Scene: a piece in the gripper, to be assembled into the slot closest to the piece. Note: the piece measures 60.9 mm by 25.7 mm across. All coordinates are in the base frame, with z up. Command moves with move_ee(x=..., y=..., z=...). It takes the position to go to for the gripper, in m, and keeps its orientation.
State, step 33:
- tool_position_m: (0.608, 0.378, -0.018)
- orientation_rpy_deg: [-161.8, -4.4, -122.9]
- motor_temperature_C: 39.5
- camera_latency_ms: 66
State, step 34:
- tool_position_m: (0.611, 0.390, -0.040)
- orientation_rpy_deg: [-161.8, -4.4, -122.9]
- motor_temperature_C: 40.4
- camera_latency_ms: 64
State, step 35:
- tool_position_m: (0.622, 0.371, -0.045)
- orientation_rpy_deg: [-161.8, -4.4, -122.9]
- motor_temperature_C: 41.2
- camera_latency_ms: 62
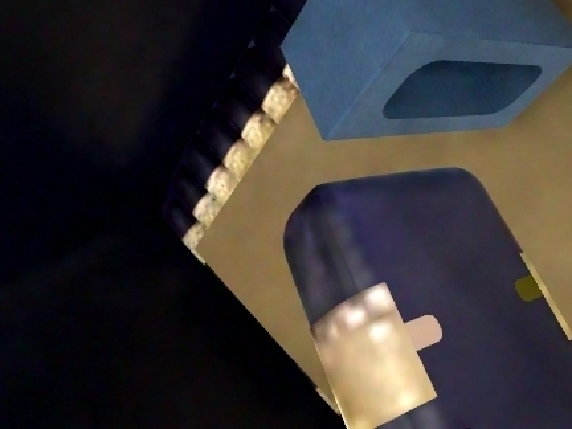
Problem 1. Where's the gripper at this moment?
(0.622, 0.371, -0.045)

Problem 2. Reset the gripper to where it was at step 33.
move_ee(x=0.608, y=0.378, z=-0.018)
